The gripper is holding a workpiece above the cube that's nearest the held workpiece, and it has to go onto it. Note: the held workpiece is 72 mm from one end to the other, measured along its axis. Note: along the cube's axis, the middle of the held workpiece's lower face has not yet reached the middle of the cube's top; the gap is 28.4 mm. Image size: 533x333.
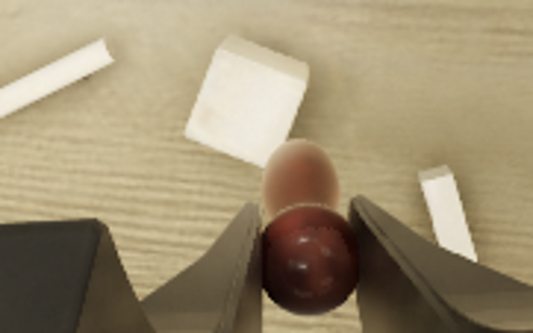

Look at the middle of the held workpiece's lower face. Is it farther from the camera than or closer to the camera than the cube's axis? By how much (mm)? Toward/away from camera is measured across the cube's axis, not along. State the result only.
Farther, 5 mm
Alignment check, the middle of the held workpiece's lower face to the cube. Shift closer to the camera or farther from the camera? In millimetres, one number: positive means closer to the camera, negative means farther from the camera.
+5
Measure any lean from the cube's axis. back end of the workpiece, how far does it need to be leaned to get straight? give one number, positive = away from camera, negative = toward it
+6°
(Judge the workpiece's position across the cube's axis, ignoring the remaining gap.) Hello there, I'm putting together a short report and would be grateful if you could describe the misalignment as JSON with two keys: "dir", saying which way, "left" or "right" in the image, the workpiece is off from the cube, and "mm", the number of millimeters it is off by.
{"dir": "right", "mm": 18}
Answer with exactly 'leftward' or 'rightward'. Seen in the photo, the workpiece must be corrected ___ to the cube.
leftward
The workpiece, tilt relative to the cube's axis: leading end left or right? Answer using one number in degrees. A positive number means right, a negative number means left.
-2
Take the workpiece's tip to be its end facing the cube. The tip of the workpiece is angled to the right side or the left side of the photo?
It is angled to the left side.
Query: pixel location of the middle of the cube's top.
[245, 110]
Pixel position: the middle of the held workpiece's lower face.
[299, 172]
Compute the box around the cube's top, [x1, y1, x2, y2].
[182, 48, 308, 173]
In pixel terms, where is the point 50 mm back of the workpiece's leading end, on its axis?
[307, 236]
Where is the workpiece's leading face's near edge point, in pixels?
[305, 138]
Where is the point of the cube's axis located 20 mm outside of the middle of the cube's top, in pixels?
[238, 129]
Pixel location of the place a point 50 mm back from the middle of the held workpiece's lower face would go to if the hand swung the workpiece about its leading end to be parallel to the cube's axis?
[293, 261]
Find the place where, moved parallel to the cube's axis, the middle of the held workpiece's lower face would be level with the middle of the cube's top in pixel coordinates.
[301, 140]
